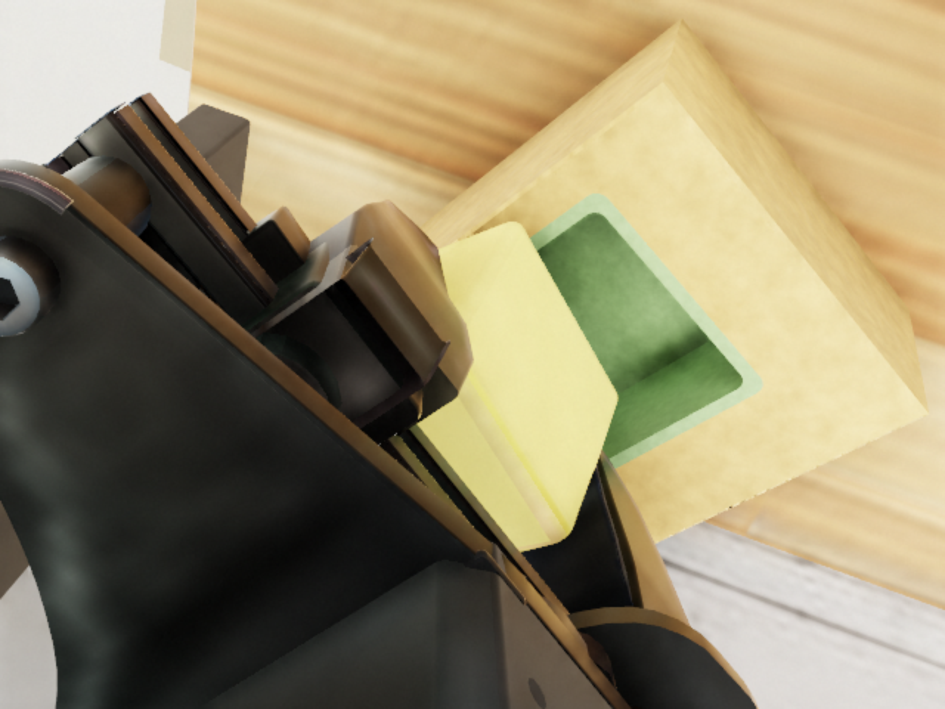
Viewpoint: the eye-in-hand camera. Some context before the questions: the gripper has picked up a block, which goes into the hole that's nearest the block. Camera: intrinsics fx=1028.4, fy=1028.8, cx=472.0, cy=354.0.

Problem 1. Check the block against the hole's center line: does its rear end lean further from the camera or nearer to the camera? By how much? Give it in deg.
4° further
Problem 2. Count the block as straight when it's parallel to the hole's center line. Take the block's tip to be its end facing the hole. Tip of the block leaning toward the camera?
Yes
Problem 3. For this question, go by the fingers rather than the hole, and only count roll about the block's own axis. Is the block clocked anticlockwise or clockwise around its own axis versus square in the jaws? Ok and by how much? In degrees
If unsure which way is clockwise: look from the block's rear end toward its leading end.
6° clockwise
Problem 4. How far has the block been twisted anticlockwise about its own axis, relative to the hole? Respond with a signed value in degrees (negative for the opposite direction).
-13
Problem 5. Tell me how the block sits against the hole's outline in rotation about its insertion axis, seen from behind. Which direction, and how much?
Clockwise, 13 degrees
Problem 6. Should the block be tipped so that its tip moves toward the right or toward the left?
Its tip should move toward the left.
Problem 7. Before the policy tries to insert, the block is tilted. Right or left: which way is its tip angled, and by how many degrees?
Right, 3 degrees
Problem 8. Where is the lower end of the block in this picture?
(485, 337)
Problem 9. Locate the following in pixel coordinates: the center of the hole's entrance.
(584, 354)
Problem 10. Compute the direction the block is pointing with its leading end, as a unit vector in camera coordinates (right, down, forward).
[0.31, -0.56, 0.77]
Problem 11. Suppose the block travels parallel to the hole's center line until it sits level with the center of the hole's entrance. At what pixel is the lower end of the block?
(488, 331)
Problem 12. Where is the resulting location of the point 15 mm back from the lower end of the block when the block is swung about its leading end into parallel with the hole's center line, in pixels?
(458, 397)
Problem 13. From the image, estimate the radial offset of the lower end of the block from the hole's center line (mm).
13.9
